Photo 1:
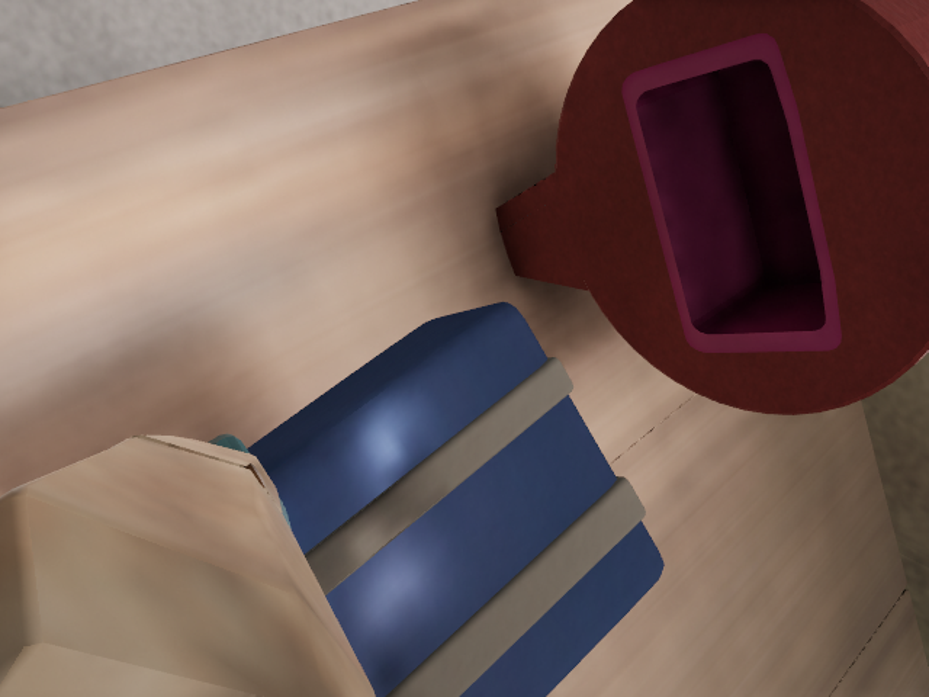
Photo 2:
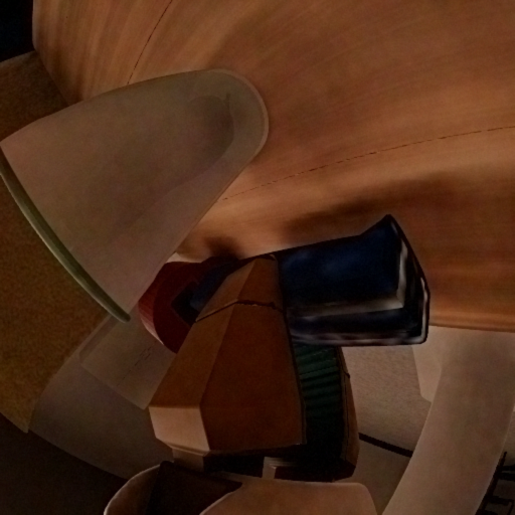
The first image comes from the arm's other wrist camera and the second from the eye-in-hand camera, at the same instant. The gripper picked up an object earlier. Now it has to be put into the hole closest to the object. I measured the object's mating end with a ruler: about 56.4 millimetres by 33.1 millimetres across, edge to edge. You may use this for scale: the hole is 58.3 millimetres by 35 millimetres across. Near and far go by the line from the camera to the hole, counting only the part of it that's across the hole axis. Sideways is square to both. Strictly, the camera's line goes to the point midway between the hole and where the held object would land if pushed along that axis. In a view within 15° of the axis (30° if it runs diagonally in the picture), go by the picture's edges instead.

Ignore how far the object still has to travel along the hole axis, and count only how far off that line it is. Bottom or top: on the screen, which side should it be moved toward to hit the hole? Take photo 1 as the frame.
top
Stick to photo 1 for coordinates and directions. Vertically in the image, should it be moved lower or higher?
Higher
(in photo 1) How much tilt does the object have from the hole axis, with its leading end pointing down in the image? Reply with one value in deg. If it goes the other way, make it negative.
-7
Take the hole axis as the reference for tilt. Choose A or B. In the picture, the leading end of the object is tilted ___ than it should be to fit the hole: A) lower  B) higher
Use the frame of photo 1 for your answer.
B
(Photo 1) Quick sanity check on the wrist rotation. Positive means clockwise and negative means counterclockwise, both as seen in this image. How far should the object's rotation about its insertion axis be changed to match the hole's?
9°
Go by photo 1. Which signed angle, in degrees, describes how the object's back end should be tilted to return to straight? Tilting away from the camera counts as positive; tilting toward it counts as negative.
-11°
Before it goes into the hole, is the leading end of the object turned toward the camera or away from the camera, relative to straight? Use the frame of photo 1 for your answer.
toward
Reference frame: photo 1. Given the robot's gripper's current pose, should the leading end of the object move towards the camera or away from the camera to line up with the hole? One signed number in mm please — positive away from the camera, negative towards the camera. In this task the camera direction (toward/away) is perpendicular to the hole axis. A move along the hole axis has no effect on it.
-9.9
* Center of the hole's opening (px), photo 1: (729,208)
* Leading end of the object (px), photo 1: (550,435)
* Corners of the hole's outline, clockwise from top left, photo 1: (632,94), (772,54), (833,330), (694,335)
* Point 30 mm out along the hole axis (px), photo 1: (650,251)
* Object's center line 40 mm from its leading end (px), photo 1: (382,577)
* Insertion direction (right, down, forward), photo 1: [0.70, -0.37, 0.61]
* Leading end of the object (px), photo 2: (224,308)
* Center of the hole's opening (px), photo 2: (199,311)
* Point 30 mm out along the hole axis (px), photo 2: (214,317)
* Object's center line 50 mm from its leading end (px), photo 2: (267,303)
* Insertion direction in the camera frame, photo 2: [-0.65, -0.02, 0.76]
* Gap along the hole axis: 68.4 mm
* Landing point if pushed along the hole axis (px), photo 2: (186,295)
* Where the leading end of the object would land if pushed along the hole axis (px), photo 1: (745,304)
